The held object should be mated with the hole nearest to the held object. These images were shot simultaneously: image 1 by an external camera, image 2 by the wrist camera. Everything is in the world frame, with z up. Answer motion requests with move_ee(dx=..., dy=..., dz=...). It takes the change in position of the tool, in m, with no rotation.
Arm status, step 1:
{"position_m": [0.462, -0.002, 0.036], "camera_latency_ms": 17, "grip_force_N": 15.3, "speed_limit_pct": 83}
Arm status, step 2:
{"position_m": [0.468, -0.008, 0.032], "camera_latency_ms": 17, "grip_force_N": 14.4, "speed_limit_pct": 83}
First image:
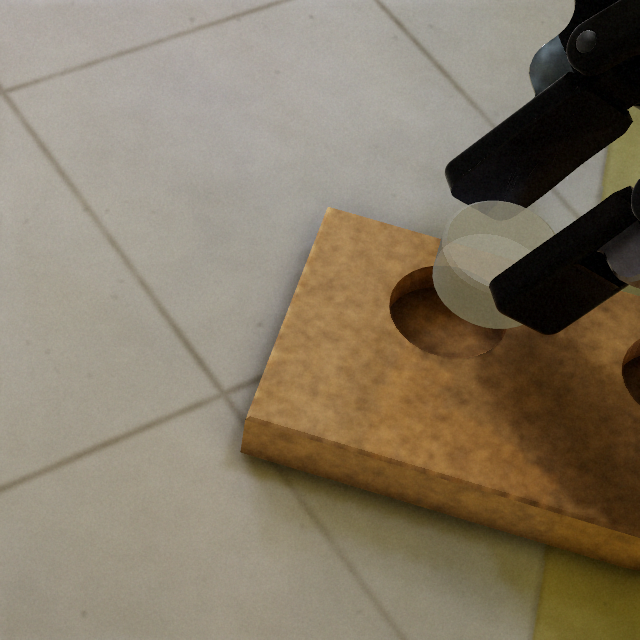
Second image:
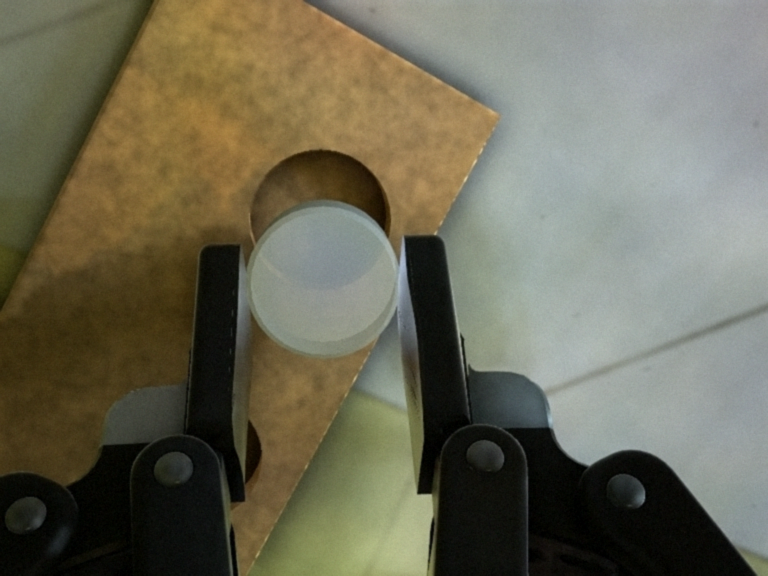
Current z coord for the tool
0.032 m

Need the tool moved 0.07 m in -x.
move_ee(dx=-0.070, dy=0.000, dz=0.000)
